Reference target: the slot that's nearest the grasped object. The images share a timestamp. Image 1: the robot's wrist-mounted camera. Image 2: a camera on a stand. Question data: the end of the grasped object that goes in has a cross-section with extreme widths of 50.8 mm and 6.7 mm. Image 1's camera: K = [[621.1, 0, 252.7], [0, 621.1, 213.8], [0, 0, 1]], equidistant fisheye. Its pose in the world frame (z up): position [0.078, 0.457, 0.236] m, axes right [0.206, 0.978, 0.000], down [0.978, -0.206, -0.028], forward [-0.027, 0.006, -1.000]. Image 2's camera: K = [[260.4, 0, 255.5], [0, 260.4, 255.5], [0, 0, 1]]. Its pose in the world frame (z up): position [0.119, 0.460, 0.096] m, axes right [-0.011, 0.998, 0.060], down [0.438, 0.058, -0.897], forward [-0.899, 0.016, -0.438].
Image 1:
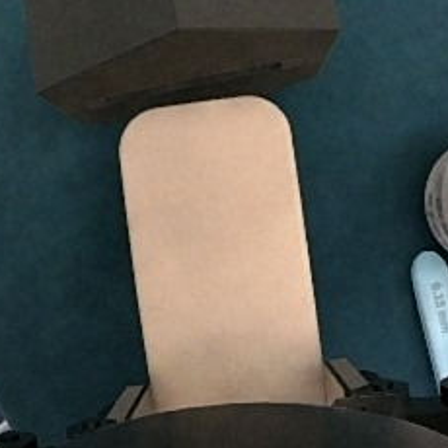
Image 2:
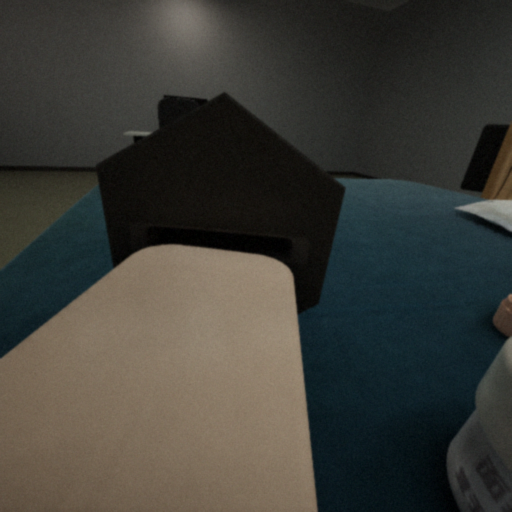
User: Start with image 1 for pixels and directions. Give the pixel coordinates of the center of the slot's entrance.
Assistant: [193, 82]

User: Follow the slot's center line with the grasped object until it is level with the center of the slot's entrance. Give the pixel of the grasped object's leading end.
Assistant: [195, 83]

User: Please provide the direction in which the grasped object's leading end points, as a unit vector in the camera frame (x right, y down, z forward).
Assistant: [-0.14, -0.99, 0.05]

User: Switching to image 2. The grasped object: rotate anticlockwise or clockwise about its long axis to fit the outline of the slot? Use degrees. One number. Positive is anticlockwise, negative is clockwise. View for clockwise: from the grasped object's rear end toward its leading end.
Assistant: 0

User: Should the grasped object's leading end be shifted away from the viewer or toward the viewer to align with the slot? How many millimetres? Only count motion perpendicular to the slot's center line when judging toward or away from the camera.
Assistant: 2.2 mm toward

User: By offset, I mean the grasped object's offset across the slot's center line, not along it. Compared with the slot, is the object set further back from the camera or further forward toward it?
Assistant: Further back

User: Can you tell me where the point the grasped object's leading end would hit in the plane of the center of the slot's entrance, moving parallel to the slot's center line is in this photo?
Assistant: [221, 249]

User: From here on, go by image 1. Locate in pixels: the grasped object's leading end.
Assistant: [199, 102]

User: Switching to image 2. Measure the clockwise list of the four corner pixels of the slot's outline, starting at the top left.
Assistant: [145, 225], [294, 238], [290, 260], [148, 248]

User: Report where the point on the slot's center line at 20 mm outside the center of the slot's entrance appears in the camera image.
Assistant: [211, 269]

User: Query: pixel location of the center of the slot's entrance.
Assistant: [220, 243]

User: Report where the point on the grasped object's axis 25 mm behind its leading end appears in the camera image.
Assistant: [199, 295]

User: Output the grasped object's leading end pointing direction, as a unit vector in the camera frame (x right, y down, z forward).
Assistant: [0.08, -0.41, 0.91]

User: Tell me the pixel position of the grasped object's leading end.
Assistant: [219, 256]

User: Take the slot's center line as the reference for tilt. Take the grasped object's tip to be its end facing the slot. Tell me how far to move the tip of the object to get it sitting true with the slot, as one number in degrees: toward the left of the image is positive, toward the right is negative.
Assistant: 4°

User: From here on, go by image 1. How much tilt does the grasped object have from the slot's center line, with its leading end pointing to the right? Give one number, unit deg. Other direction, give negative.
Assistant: 4

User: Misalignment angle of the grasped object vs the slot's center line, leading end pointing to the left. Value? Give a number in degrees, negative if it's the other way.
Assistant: -4

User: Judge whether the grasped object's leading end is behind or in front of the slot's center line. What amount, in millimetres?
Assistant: 2.3 mm behind

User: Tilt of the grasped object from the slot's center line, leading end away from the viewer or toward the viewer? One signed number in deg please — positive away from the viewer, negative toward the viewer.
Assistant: 1
